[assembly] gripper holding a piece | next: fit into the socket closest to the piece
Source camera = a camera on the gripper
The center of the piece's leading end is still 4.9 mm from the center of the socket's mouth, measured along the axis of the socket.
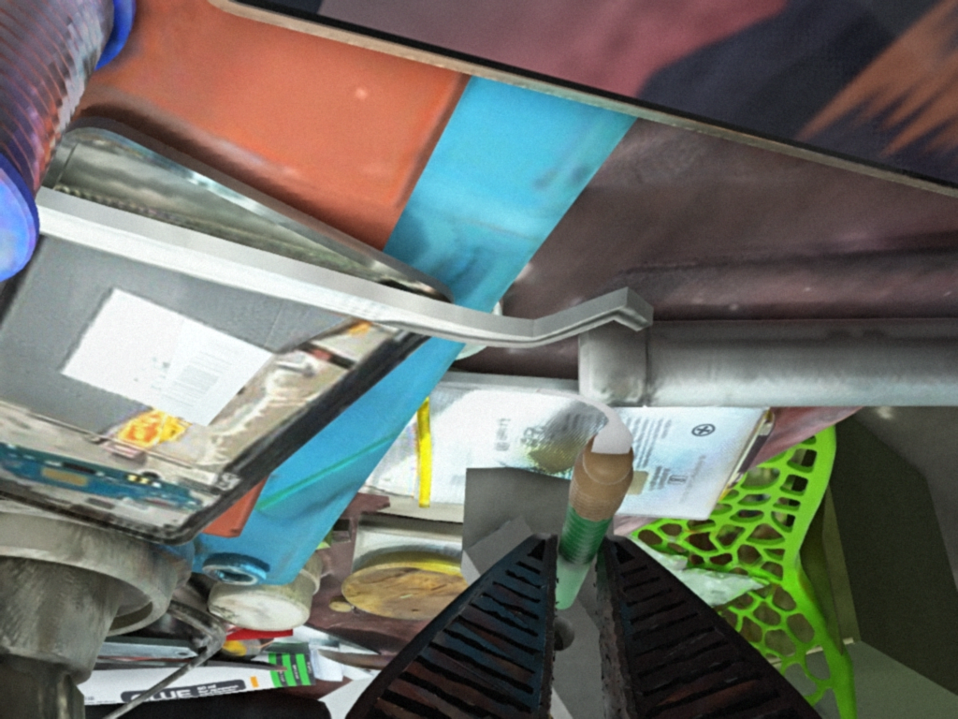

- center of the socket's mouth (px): (557, 633)
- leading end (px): (561, 595)
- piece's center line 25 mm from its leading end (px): (565, 582)
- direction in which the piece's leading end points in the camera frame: [0.04, 0.35, 0.93]
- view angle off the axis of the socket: 10 degrees
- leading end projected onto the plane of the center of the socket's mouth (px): (559, 599)

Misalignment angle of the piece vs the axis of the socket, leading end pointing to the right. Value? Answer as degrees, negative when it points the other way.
5

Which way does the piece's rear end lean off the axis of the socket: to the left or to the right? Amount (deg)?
5 degrees left

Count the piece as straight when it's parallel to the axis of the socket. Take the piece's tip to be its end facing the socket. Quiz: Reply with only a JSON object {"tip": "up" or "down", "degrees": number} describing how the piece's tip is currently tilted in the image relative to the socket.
{"tip": "up", "degrees": 3}

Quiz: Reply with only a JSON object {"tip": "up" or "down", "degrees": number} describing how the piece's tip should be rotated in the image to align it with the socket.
{"tip": "down", "degrees": 3}

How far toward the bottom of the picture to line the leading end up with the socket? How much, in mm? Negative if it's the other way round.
8.0

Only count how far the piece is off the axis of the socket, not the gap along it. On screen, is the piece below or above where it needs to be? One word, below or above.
above
